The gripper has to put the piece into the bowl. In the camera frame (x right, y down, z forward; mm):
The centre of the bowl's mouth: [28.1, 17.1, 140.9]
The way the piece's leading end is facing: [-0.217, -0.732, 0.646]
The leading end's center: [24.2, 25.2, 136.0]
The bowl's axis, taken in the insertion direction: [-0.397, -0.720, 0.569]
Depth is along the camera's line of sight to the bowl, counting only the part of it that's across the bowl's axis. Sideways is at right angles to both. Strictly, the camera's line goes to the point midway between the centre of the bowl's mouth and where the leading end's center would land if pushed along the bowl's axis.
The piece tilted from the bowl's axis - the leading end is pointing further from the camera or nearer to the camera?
further
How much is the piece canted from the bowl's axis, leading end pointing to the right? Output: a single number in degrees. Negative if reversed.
+9
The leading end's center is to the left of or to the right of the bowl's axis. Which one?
left
